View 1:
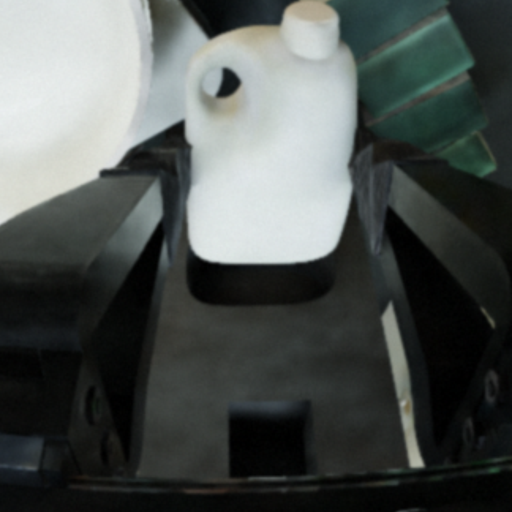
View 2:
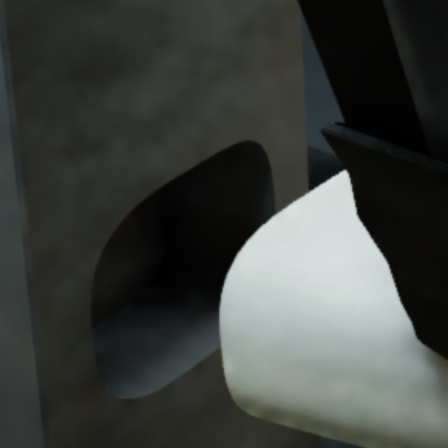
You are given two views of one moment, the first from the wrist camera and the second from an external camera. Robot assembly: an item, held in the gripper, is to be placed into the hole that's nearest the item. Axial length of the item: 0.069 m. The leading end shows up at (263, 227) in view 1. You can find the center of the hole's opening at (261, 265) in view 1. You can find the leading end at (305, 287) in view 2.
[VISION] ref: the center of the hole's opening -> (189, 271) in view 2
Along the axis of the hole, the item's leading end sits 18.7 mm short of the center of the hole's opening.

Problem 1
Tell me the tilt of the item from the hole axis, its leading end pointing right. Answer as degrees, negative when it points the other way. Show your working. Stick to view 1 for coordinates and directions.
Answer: Leading end at (263, 227)
50 mm back along its center line: (276, 81)
If it were straight, that would be at (272, 76)
The difference has a component of 4.4 px right
At about 4.36 px/mm, that's 4.4 / 4.36 = 1.0 mm
Its back end leans asin(1.0 / 50) = 1° that way, so its leading end points left
=> -1
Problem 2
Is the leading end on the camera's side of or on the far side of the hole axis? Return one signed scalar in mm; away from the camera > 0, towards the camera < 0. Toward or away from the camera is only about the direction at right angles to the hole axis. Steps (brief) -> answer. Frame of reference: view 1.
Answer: View 1: leading end at (263, 227), hole at (261, 265)
View 2: leading end at (305, 287), hole at (189, 271)
Let g be the gap along the axis, d the offset away from view 1's camera, and s the offset to the right in view 1
s ≈ 0.0 mm
In view 1 it looks 10.8 mm out along the axis: 0.65 g + 0.76 d = 10.8
In view 2 it looks -1.6 mm across the axis (down is positive): 0.91 d + 0.42 s = -1.6
Solving: g = 18.7 mm, d = -1.8 mm
=> -1.8
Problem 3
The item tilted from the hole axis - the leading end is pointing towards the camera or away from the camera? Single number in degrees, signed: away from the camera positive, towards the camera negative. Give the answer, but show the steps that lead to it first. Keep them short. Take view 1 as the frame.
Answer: Leading end at (263, 227)
50 mm back along its center line: (276, 81)
If it were straight, that would be at (272, 76)
The difference has a component of 4.5 px towards the camera
At about 2.33 px/mm, that's 4.5 / 2.33 = 1.9 mm
Its back end leans asin(1.9 / 50) = 2° that way, so its leading end points away from the camera
=> +2
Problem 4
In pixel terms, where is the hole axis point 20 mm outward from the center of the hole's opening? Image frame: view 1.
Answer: (264, 219)
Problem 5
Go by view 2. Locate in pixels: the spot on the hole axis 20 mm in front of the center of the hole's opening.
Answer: (313, 302)
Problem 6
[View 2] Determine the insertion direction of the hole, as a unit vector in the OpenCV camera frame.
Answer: [-0.71, -0.16, 0.69]
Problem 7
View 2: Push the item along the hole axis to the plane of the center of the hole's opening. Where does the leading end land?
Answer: (189, 259)
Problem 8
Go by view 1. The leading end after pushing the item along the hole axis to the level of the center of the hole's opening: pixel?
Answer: (260, 270)
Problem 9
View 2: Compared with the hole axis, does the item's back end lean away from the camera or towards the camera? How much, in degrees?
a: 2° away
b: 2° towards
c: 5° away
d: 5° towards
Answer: b
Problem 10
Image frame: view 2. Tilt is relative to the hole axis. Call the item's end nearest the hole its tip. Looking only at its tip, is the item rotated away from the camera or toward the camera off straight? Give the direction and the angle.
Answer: Away from the camera, 2°
